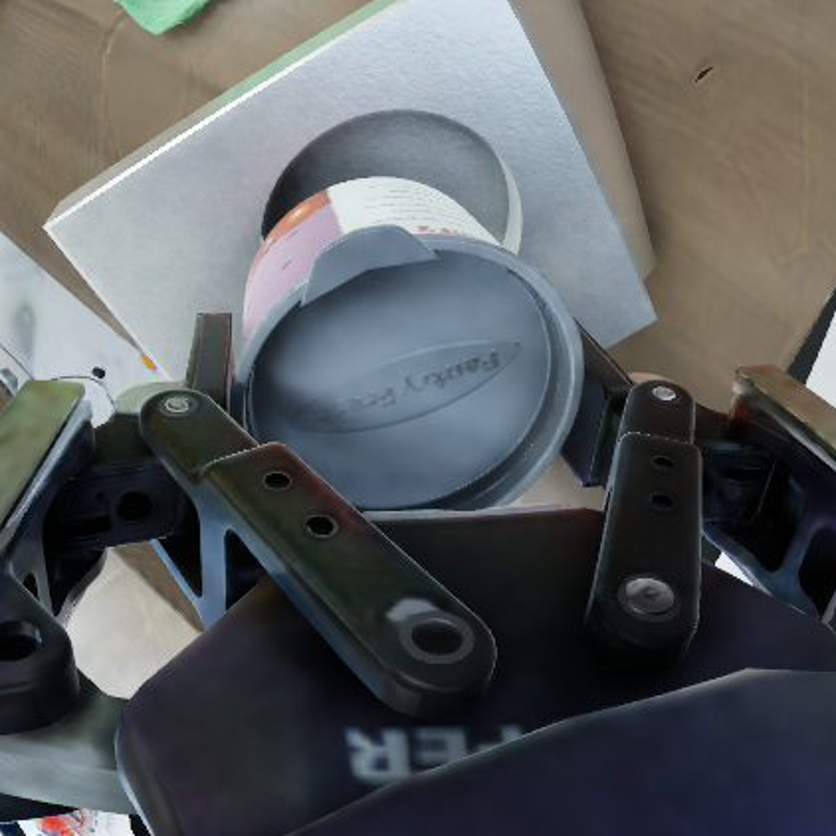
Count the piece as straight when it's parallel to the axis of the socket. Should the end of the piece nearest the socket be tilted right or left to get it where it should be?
right
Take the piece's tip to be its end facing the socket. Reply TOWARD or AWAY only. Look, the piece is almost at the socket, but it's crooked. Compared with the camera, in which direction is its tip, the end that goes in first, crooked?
AWAY
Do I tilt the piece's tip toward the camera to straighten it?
Yes.
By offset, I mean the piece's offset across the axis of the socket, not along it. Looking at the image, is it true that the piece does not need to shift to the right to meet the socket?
No
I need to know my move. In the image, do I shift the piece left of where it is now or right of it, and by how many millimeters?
Right of it, 9 mm
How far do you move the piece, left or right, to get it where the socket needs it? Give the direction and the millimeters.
9 mm right
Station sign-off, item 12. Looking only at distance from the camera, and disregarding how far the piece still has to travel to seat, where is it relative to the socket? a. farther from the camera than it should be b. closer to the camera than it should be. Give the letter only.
a
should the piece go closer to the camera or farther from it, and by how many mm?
closer to the camera, 10 mm
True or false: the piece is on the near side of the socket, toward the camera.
False
